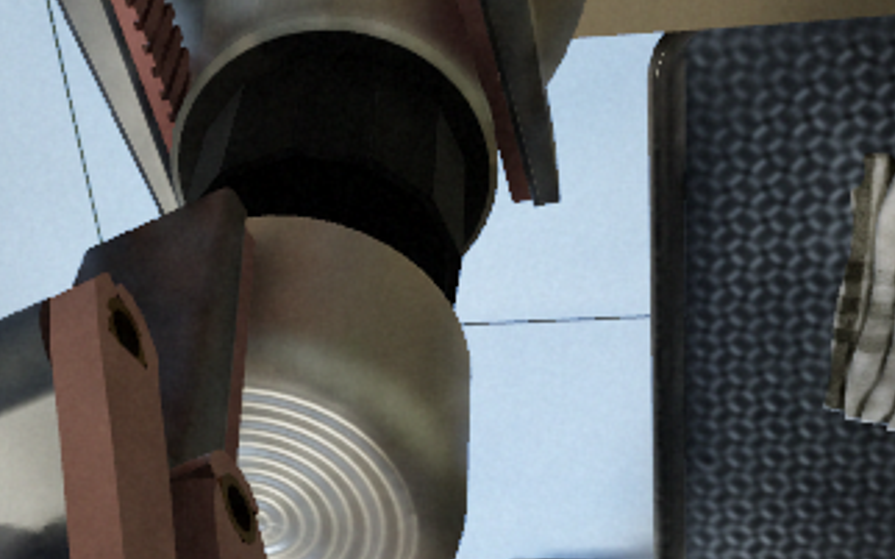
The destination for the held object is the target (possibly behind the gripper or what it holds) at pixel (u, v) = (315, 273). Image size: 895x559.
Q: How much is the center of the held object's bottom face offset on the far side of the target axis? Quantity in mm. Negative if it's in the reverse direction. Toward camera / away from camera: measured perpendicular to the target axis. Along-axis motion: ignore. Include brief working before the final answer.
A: Leading end at (298, 359), target at (315, 273)
Gap along the axis ≈ 17.6 mm
Pushed straight on, it lands at (310, 283)
Its miss has a component of 10.8 px further from the camera
Scale that way ≈ 6.01 px/mm
Offset = 10.8 / 6.01 = 1.8 mm
Answer: 1.8
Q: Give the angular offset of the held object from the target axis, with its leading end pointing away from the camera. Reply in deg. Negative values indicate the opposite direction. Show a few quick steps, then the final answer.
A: If it were straight, the held object would be seen about 37° from end-on
It's seen about 39° from end-on
Its back end leans 39 - 37 = 2° further from the camera, so its leading end points nearer to the camera
Answer: -2
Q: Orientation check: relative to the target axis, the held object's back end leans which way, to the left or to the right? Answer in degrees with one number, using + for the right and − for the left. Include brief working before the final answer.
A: Leading end at (298, 359)
20 mm back along its center line: (270, 461)
If it were straight, that would be at (281, 459)
The difference has a component of 10.6 px to the left
At about 8.41 px/mm, that's 10.6 / 8.41 = 1.3 mm
Its back end leans asin(1.3 / 20) = 4° that way, so its leading end points to the right
Answer: -4
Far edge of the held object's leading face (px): (277, 485)
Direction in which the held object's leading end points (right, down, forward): [0.19, -0.53, 0.82]
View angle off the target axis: 34°
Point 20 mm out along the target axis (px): (301, 360)
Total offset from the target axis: 1.8 mm
